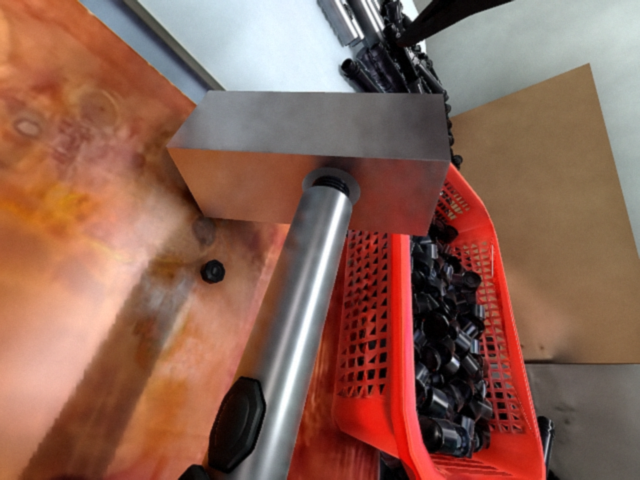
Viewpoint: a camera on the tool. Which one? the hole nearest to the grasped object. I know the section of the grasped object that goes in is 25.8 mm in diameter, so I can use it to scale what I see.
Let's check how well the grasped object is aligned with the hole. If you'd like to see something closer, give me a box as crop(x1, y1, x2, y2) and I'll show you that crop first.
crop(180, 110, 480, 410)
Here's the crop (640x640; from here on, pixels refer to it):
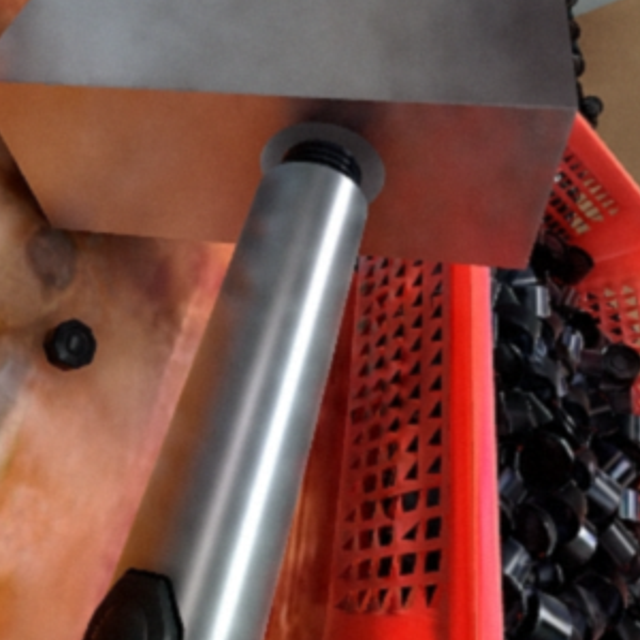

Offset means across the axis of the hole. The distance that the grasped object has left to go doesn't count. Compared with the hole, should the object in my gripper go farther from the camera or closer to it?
It should go farther from the camera.

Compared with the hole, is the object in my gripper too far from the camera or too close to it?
It's too close to the camera.

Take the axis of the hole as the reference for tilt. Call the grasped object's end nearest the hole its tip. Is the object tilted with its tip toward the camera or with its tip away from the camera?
It's tilted 4° with its tip toward the camera.

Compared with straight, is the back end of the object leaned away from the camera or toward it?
Away from the camera

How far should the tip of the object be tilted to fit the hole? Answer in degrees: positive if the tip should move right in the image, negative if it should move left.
-4°

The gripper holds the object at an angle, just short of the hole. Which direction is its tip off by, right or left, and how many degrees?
Right, 4 degrees

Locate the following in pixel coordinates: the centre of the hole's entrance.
(321, 172)

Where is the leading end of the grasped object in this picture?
(323, 165)

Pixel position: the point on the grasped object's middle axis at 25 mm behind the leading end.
(297, 248)

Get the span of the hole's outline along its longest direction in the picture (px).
126

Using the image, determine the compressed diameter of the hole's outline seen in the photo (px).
91

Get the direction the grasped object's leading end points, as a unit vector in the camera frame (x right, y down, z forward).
[0.24, -0.81, 0.53]

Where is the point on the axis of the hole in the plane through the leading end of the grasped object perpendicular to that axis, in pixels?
(319, 180)

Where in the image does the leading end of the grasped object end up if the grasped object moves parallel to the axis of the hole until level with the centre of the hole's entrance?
(325, 157)
